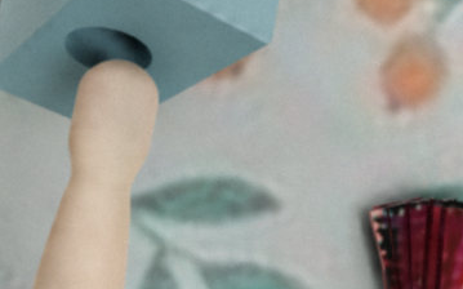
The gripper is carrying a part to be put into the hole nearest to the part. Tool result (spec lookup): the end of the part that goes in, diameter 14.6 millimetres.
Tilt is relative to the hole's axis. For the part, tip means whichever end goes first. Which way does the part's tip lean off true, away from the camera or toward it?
Toward
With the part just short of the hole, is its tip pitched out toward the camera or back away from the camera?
Out toward the camera
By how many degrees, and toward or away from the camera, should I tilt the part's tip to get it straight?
3 degrees, away from the camera.
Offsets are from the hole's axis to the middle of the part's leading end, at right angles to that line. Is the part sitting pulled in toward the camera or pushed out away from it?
Pulled in toward the camera, 2.4 mm.
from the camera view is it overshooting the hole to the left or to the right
to the right
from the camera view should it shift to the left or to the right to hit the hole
to the left
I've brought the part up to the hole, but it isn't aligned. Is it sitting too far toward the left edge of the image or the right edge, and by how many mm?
The right edge, 3.5 mm
